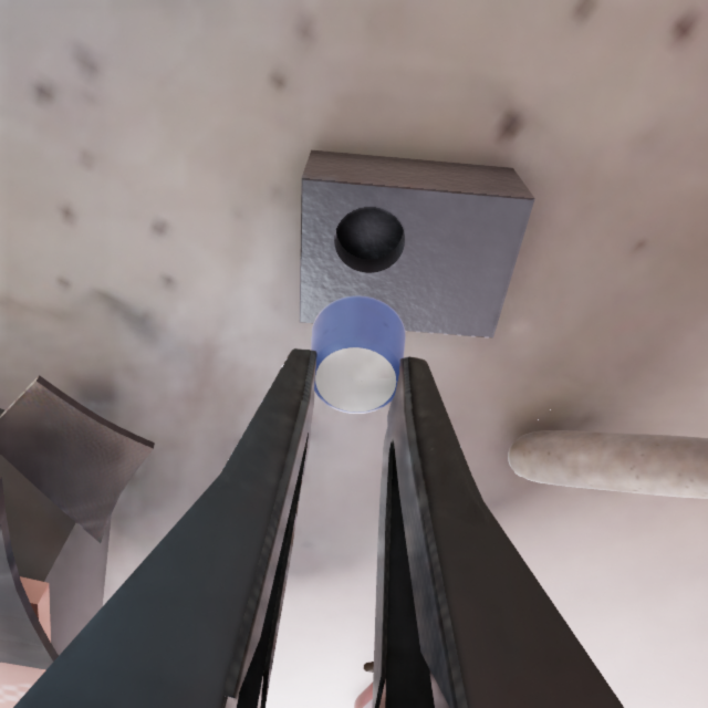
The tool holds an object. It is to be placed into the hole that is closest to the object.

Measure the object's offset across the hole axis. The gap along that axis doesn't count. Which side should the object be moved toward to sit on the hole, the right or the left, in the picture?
right
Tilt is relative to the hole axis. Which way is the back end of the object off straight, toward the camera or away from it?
Toward the camera, by 3°.
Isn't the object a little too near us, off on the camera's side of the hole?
Yes
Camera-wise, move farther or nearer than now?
Farther
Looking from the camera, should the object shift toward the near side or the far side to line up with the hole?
Far side
